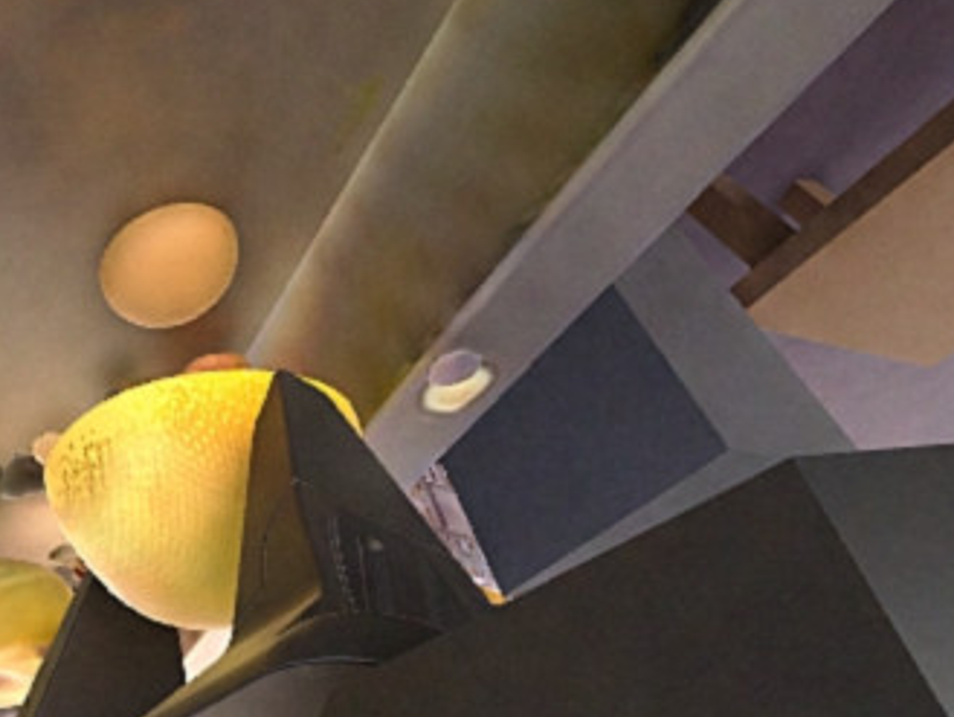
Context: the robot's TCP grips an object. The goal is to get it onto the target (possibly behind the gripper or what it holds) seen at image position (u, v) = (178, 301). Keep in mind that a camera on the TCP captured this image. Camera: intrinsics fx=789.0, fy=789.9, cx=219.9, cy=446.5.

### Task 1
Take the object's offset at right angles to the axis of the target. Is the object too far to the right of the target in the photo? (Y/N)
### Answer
N
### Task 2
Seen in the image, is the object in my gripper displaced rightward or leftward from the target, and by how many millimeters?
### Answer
Leftward, 2 mm
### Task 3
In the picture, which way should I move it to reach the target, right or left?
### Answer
right
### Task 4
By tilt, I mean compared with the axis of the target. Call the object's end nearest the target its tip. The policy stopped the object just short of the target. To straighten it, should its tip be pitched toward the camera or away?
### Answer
Its tip should be pitched away from the camera.
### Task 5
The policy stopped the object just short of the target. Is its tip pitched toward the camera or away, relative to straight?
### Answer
Its tip is pitched toward the camera.
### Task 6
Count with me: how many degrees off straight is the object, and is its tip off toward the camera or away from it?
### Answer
4 degrees, toward the camera.
